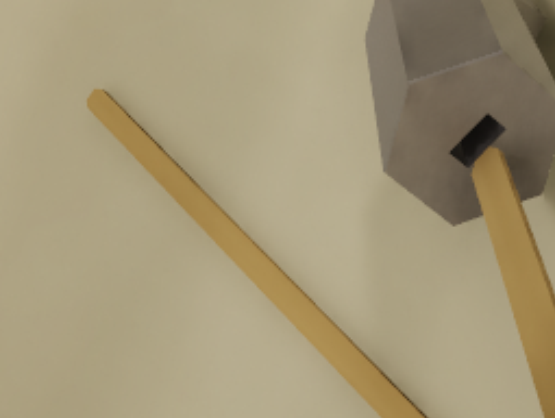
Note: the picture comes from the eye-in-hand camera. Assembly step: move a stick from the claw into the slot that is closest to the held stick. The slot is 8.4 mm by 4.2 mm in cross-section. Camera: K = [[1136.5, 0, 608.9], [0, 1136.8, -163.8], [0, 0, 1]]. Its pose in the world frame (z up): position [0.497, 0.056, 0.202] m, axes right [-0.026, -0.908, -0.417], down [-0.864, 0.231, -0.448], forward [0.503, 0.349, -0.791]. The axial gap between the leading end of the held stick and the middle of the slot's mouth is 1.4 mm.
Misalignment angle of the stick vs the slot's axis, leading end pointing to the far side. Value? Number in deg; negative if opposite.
0.3

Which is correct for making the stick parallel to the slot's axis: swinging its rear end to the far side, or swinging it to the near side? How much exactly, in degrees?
far side, 0.3°

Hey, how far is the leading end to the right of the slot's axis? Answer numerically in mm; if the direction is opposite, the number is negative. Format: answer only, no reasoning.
0.3

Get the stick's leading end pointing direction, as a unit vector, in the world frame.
[0.66, 0.52, -0.55]

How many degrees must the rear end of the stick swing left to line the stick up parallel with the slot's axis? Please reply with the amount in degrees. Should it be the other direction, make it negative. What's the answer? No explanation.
0.3

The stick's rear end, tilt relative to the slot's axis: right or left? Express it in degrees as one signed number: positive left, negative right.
-0.3

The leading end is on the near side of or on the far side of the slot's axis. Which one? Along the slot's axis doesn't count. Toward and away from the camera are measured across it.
far side

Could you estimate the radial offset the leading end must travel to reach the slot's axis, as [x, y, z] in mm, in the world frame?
[1.4, 0.1, 1.7]

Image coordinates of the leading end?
(484, 156)

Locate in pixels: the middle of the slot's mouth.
(477, 140)

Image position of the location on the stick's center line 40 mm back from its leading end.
(537, 314)

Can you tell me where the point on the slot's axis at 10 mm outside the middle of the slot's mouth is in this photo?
(487, 172)

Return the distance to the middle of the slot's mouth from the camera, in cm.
18.1 cm

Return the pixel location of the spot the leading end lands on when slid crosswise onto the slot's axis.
(479, 145)

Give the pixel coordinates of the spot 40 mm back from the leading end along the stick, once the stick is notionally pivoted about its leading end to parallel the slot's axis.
(536, 316)

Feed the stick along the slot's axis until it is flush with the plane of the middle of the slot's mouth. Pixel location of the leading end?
(483, 152)

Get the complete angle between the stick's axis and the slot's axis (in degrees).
0.4°
